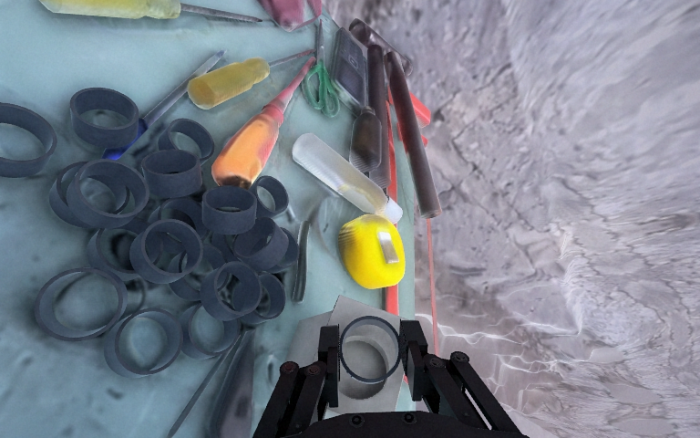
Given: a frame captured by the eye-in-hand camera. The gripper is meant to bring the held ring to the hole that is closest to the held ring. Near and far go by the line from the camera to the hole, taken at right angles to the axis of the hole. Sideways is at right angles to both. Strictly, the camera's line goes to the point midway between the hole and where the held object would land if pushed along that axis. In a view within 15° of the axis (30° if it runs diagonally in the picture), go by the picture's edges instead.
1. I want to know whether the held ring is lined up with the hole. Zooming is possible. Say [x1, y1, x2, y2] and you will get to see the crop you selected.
[280, 260, 440, 420]
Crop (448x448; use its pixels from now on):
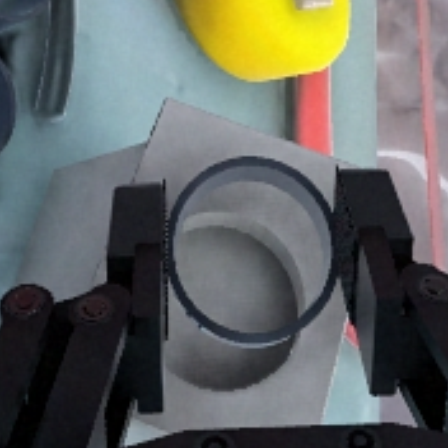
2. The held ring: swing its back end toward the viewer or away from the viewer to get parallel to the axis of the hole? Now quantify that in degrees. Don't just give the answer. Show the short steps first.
If it were straight, the held ring would be seen about 18° from end-on
It's seen about 7° from end-on
Its back end leans 18 - 7 = 11° toward the viewer, so its leading end points away from the viewer
Final answer: Away, 11 deg
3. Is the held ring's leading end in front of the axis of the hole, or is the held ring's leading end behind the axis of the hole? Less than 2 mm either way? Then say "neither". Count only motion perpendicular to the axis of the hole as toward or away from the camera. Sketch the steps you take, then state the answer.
Leading end at x=249, y=256, hole at x=220, y=296
Gap along the axis ≈ 14.3 mm
Pushed straight in, it lands at x=240, y=279
Its miss has a component of 23.8 px away from the viewer
Scale that way ≈ 5.4 px/mm
Offset = 23.8 / 5.4 = 4.4 mm
Final answer: Behind
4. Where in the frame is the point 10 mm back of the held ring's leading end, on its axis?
x=251, y=249
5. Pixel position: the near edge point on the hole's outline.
x=189, y=384
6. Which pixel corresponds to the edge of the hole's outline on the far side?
x=248, y=217
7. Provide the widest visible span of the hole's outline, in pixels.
181 px
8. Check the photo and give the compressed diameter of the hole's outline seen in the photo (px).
168 px
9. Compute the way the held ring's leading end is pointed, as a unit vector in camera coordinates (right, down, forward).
[0.01, 0.45, 0.89]
